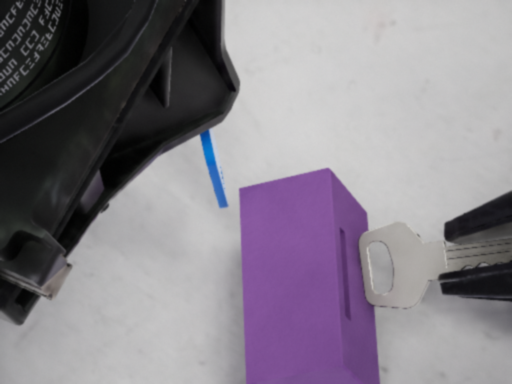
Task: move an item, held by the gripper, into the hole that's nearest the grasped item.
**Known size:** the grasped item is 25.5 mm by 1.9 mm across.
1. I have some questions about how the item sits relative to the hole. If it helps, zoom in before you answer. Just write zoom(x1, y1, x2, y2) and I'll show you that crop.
zoom(212, 84, 512, 384)
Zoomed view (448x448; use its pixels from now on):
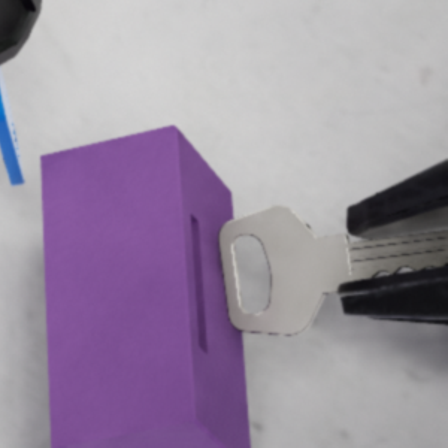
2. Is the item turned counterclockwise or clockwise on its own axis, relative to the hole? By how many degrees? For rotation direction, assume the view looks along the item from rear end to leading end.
counterclockwise, 25°
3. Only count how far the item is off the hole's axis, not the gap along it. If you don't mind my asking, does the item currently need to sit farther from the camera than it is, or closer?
closer
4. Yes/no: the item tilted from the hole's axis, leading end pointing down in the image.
no
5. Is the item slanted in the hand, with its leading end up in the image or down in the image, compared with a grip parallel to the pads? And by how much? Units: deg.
down, 1°
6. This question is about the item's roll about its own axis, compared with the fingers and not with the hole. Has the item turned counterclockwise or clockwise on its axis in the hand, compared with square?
counterclockwise
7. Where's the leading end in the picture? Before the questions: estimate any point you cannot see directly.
[223, 277]
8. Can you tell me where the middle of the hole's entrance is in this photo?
[199, 283]
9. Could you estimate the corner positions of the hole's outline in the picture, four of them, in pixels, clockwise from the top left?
[190, 212], [198, 221], [207, 355], [199, 347]
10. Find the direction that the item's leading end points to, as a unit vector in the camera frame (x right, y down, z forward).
[-0.94, 0.13, 0.31]
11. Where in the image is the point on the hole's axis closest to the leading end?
[203, 282]
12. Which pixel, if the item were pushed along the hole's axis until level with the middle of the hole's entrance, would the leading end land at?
[219, 278]
